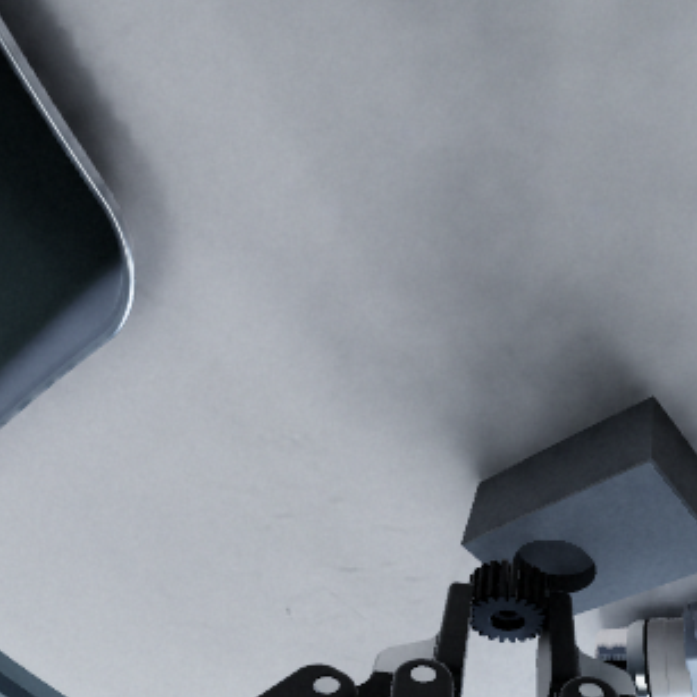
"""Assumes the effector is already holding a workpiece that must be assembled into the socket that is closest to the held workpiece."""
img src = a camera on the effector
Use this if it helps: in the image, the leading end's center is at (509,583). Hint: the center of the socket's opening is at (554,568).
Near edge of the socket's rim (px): (560,540)
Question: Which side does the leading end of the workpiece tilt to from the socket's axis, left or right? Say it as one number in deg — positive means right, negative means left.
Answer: -6
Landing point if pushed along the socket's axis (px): (516,553)
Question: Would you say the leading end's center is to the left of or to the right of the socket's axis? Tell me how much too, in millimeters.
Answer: Left, 10.9 mm
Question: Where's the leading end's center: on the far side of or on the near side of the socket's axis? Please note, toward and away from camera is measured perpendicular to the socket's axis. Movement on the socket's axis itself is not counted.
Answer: Near side
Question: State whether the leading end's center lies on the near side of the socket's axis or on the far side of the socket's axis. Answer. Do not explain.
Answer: Near side
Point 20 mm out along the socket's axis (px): (544,627)
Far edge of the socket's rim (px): (548,593)
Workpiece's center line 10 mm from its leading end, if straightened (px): (503,614)
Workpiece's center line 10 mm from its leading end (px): (507,615)
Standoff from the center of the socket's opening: 10.4 mm
